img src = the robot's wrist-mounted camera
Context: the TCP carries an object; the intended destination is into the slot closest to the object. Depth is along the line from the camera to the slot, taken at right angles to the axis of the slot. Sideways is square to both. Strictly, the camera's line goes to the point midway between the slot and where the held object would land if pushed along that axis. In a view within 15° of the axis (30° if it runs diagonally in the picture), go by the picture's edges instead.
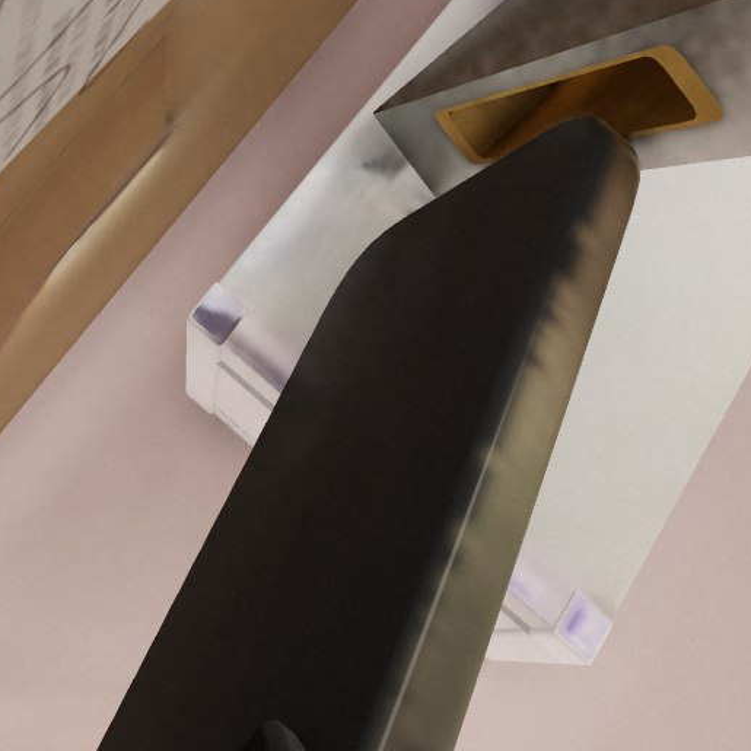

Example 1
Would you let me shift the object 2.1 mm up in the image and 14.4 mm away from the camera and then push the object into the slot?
No. That move goes the wrong way. Tilt the object's tail end 18° up in the image and 18° away from the camera, pivoting on its leading end. Move the object 2.1 mm up in the image and 14.4 mm towards the camera. Then push it straight in.
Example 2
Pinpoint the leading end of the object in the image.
(493, 189)
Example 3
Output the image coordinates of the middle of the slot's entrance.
(552, 115)
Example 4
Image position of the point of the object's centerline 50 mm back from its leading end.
(373, 463)
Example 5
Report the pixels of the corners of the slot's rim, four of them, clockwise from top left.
(445, 113), (653, 53), (702, 118), (480, 160)
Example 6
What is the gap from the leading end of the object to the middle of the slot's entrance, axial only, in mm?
10.7 mm
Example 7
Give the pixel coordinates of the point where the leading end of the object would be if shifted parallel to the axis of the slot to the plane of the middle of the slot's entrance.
(536, 148)
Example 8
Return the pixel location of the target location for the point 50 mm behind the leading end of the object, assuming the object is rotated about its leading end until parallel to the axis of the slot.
(263, 406)
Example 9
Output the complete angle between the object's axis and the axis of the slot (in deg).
26°
